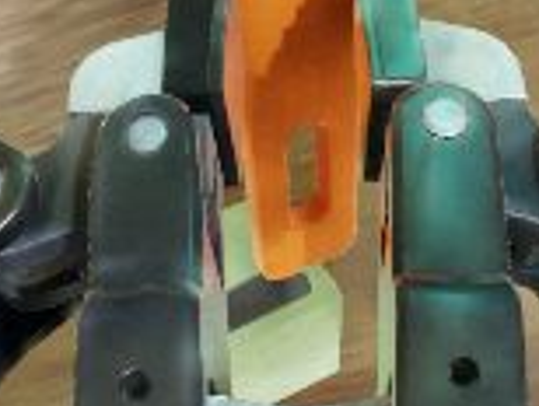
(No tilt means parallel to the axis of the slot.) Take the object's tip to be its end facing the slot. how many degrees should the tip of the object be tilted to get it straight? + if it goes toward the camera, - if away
-8°

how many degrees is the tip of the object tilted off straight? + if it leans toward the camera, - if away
+8°

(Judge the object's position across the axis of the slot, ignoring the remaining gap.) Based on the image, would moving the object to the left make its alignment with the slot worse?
No

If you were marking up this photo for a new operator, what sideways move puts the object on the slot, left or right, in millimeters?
Left, 12 mm

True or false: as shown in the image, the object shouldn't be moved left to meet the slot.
False
